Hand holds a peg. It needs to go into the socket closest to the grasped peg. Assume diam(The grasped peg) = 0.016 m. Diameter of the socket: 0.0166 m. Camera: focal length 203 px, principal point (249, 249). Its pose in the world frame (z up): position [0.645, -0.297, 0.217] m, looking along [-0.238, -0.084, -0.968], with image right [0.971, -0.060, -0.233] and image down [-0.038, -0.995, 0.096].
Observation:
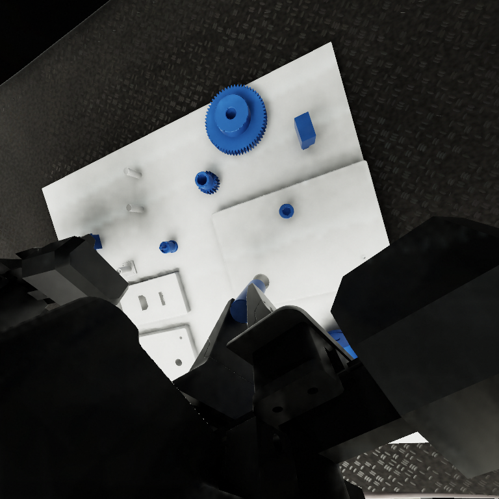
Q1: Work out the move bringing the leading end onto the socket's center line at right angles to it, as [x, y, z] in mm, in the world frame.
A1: [-1.3, -1.8, 0.0]
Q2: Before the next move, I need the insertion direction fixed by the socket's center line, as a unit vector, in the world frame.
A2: [0.00, 0.00, -1.00]
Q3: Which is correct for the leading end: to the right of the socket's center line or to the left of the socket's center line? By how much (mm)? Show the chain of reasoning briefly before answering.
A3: Leading end at (256, 288), socket at (261, 282)
Gap along the axis ≈ 27.7 mm
Pushed straight in, it lands at (262, 280)
Its miss has a component of 1.2 px right
Scale that way ≈ 0.99 px/mm
Offset = 1.2 / 0.99 = 1.2 mm
Answer: 1.2 mm right
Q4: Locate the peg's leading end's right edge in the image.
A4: (265, 288)
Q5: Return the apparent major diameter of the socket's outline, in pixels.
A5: 17
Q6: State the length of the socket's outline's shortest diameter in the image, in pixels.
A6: 16
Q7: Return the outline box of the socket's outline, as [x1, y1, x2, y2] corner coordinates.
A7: [252, 273, 269, 290]
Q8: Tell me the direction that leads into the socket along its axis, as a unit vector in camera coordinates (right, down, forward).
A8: [0.23, -0.10, 0.97]
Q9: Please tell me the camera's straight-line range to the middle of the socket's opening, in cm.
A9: 20.7 cm
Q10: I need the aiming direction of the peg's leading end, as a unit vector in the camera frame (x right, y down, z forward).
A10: [0.23, -0.12, 0.97]
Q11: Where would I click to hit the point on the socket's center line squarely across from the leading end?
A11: (255, 290)
